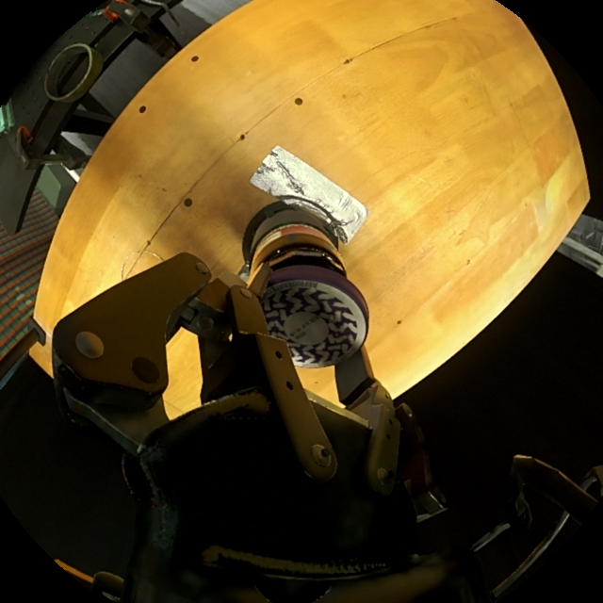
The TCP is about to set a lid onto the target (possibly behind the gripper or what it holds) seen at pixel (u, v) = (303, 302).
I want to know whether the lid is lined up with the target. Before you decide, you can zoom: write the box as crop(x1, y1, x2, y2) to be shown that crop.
crop(200, 210, 380, 390)
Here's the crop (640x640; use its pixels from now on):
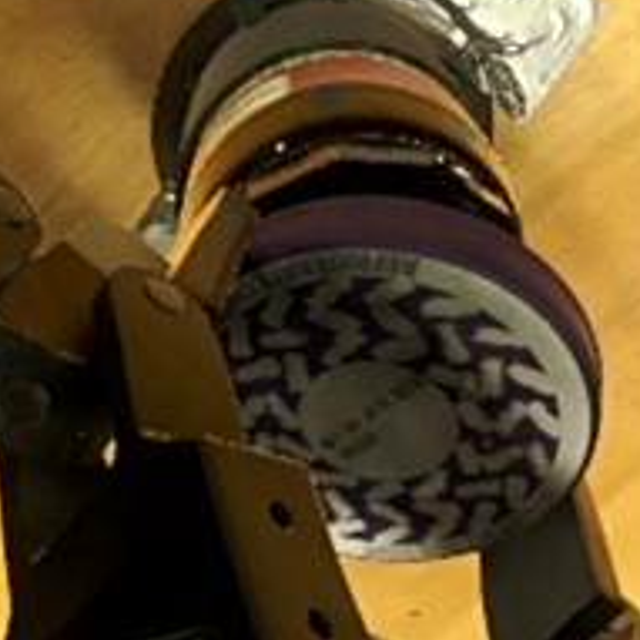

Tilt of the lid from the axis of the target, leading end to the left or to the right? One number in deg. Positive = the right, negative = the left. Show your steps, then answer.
Leading end at (384, 385)
10 mm back along its center line: (376, 430)
If it were straight, that would be at (392, 421)
The difference has a component of 17.4 px to the left
At about 6.85 px/mm, that's 17.4 / 6.85 = 2.5 mm
Its tail end leans asin(2.5 / 10) = 14° that way, so its leading end points to the right
Answer: +14

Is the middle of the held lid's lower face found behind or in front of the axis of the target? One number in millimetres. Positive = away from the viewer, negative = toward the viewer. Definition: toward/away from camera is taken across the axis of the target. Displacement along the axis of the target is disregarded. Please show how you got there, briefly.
Leading end at (384, 385), target at (369, 329)
Gap along the axis ≈ 14.8 mm
Pushed straight on, it lands at (374, 341)
Its miss has a component of 13.0 px away from the viewer
Scale that way ≈ 5.2 px/mm
Offset = 13.0 / 5.2 = 2.5 mm
Answer: +2.5

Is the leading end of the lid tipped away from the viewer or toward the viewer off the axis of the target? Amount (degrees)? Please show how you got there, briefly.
Leading end at (384, 385)
10 mm back along its center line: (376, 430)
If it were straight, that would be at (392, 421)
The difference has a component of 7.3 px away from the viewer
At about 5.65 px/mm, that's 7.3 / 5.65 = 1.3 mm
Its tail end leans asin(1.3 / 10) = 7° that way, so its leading end points toward the viewer
Answer: toward, 7 degrees

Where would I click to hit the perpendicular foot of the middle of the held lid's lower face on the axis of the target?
(378, 373)
